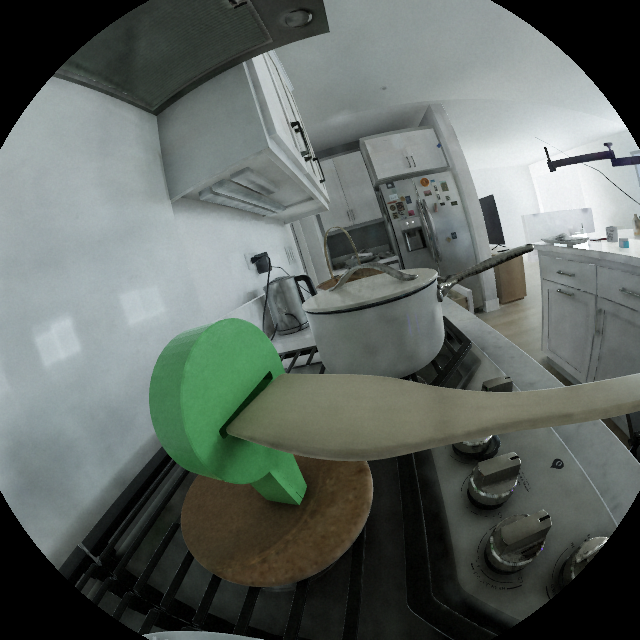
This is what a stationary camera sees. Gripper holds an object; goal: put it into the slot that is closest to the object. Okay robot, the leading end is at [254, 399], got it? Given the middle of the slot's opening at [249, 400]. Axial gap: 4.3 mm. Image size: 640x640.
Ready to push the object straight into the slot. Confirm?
No. Tilt the object's back end 9 degrees up in the image and 2 degrees away from the camera, pivoting on its leading end. Then push it straight in.
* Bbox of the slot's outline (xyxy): [217, 370, 273, 440]
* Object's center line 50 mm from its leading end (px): [334, 410]
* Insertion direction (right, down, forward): [-0.92, 0.19, 0.34]
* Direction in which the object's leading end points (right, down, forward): [-0.90, 0.05, 0.43]
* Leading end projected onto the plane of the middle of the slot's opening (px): [249, 400]
